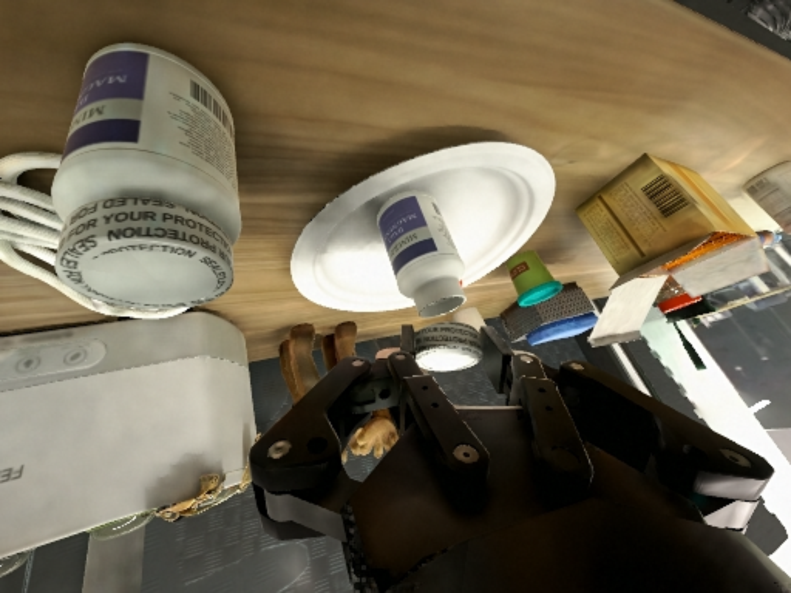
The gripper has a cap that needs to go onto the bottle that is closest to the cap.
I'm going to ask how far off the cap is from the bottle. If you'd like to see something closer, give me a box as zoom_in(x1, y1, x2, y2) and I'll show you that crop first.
zoom_in(360, 250, 520, 410)
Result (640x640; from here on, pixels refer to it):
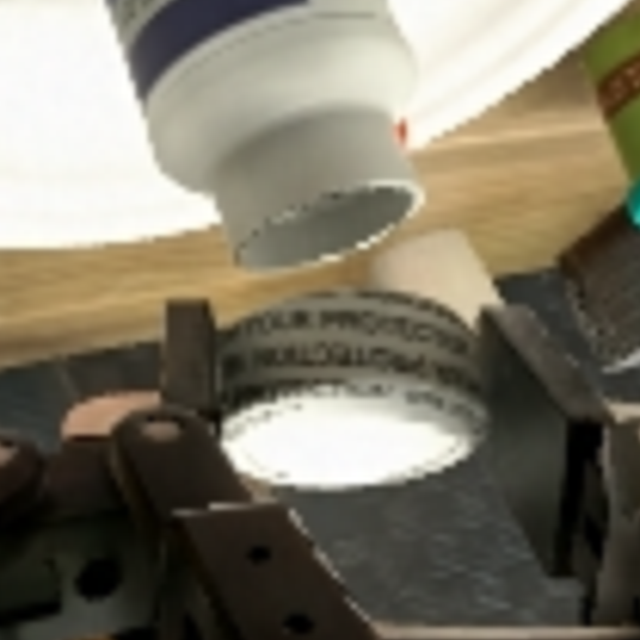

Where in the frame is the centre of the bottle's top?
(328, 230)

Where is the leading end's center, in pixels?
(339, 345)

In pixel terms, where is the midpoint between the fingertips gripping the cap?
(338, 362)

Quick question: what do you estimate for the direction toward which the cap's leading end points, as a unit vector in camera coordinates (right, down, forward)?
[-0.01, -0.83, 0.56]

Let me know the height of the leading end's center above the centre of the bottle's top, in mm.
18.7 mm

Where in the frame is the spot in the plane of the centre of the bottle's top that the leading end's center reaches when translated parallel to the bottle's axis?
(298, 234)

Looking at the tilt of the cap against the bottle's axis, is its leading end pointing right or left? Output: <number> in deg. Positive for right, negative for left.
12

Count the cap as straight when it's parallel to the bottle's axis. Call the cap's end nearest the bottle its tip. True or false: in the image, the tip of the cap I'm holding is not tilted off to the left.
True

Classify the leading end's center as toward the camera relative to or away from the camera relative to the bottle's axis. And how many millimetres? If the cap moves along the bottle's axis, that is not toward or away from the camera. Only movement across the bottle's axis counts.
Hard to tell from this view: probably between 7.0 mm toward and 6.0 mm away. A closer look or another angle would help.

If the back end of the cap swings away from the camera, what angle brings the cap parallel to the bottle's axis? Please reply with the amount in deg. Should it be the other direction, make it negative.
14

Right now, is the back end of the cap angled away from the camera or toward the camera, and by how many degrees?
Toward the camera, 14 degrees

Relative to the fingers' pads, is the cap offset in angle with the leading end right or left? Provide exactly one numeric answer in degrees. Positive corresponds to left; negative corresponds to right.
1

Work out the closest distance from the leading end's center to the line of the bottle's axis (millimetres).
5.8 mm
